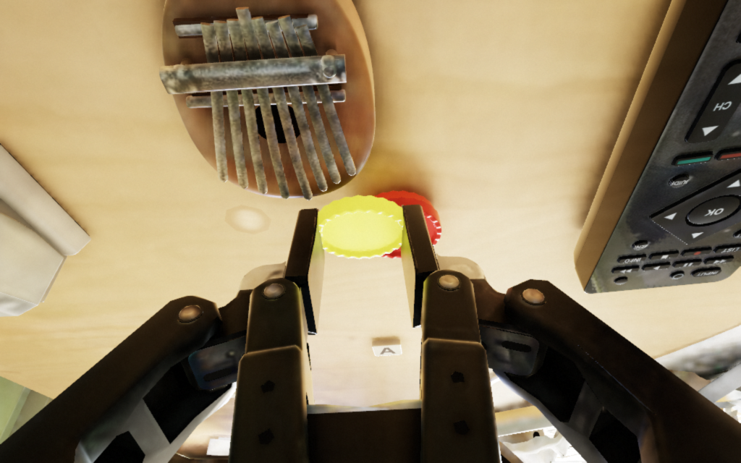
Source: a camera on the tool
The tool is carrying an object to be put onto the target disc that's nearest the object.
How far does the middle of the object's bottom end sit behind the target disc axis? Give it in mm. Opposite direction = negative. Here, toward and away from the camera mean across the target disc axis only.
-15.9
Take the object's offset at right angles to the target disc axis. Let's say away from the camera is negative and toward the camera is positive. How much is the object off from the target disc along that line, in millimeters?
+15.9 mm
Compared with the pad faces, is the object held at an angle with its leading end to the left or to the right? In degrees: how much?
0°
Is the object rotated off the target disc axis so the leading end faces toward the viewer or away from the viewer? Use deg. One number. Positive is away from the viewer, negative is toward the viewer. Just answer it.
-6
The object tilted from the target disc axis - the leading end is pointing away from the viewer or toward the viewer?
toward
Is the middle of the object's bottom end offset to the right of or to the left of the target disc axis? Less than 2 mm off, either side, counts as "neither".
left
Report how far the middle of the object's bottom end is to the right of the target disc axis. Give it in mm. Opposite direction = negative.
-13.8
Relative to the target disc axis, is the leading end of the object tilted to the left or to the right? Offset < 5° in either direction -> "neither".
neither
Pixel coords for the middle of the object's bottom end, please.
(361, 222)
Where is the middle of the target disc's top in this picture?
(399, 236)
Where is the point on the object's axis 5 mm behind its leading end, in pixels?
(361, 234)
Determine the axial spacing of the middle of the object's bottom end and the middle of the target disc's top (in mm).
5.0
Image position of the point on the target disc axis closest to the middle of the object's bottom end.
(400, 246)
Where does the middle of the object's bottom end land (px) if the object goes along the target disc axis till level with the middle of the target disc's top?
(361, 210)
